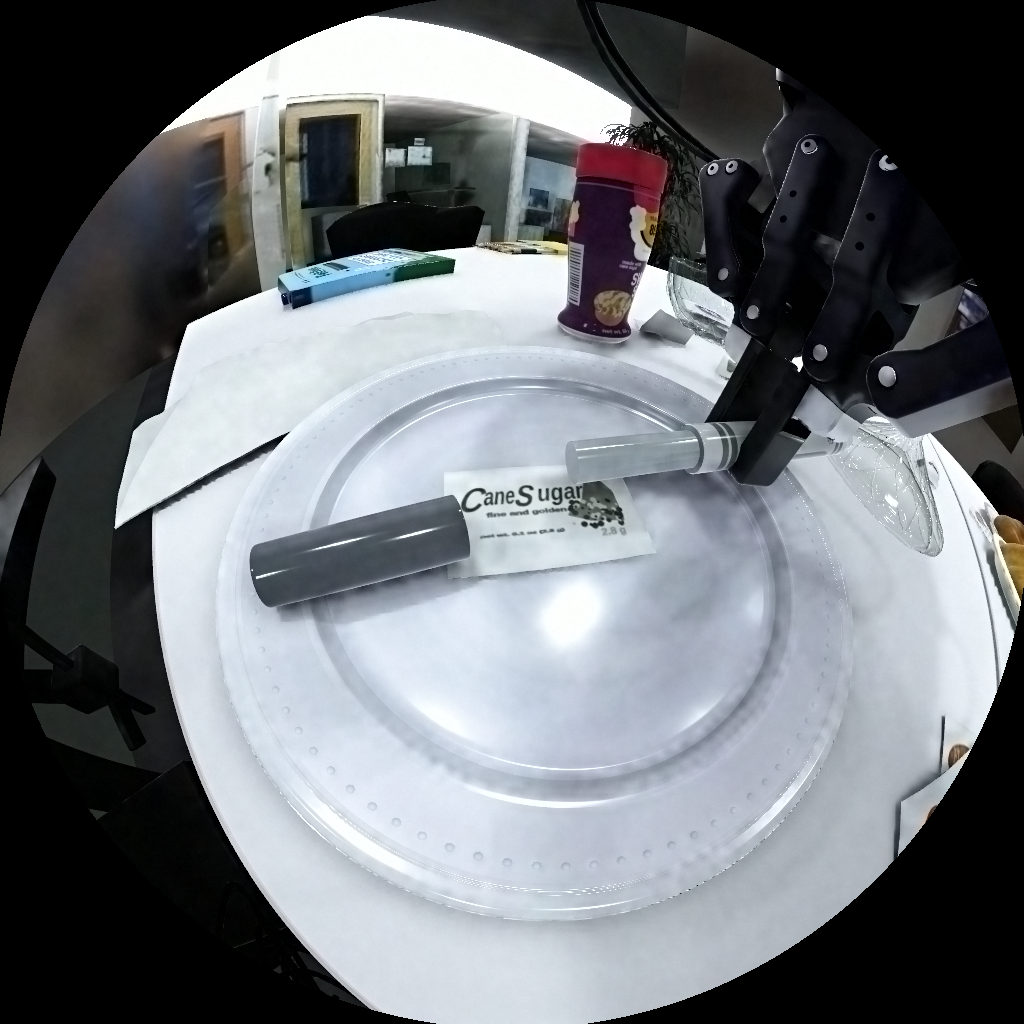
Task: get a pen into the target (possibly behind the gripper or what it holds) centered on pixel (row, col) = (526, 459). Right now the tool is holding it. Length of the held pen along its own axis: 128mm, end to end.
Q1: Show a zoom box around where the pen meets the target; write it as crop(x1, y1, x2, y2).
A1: crop(420, 360, 750, 690)
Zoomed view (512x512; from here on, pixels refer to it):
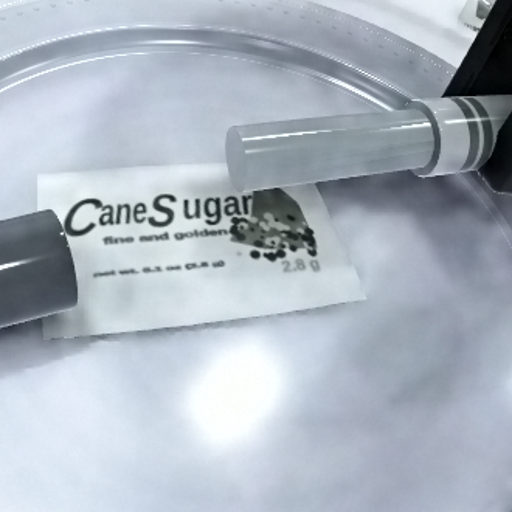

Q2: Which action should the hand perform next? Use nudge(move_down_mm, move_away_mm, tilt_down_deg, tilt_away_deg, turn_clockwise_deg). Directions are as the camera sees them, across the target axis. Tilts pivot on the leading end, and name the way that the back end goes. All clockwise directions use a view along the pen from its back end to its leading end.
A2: nudge(8.6, 0.7, -5, 14, 0)

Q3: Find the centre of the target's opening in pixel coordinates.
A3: [61, 258]

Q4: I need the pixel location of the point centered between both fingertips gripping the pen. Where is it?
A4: [489, 156]

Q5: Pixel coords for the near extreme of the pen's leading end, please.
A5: [245, 155]

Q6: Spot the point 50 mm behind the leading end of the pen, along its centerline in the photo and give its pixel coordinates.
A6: [472, 133]

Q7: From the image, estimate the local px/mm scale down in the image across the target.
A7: 7.0

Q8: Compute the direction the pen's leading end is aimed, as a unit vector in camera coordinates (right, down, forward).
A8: [-0.98, 0.15, -0.12]

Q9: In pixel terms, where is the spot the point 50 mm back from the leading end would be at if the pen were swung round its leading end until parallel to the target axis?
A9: [429, 123]

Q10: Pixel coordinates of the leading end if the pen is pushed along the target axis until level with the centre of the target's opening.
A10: [48, 199]

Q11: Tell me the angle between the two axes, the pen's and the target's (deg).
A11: 14.3°
